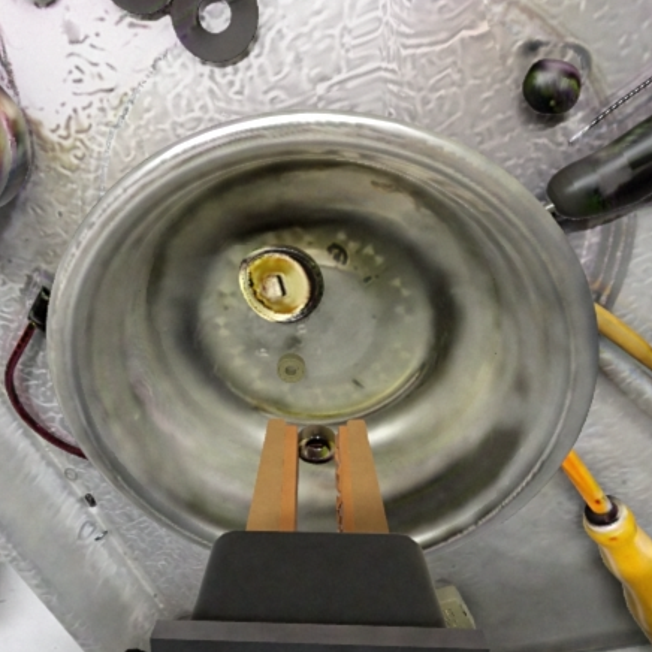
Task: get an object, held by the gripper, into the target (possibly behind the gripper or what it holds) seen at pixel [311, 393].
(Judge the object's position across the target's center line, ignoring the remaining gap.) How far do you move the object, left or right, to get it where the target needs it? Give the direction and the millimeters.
1.6 mm left
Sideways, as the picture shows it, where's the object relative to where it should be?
Too far right
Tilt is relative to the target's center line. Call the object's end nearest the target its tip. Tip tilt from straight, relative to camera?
8° toward the camera.
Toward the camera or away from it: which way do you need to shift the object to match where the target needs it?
Toward
